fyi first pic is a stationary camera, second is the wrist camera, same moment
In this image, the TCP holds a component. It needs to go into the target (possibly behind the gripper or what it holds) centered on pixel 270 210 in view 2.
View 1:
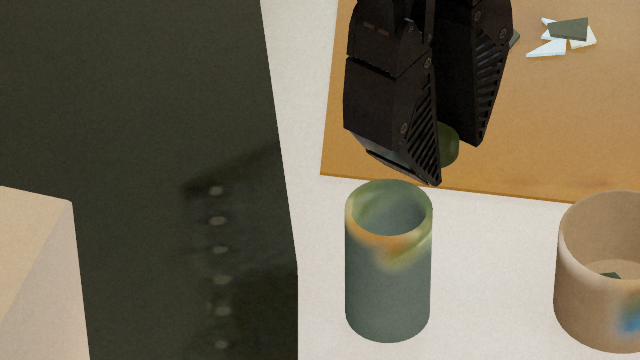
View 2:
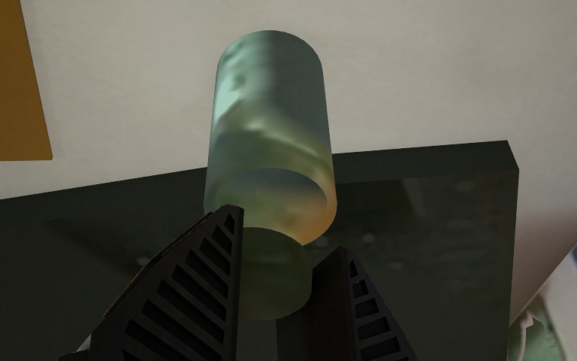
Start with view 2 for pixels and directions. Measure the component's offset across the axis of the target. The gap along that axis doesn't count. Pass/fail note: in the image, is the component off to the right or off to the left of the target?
Off to the left
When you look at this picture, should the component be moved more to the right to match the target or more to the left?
right
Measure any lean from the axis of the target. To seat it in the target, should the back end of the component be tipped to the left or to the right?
right
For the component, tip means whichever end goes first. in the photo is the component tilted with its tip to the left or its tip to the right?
right
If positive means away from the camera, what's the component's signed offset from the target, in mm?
-16.0 mm
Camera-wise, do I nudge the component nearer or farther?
farther
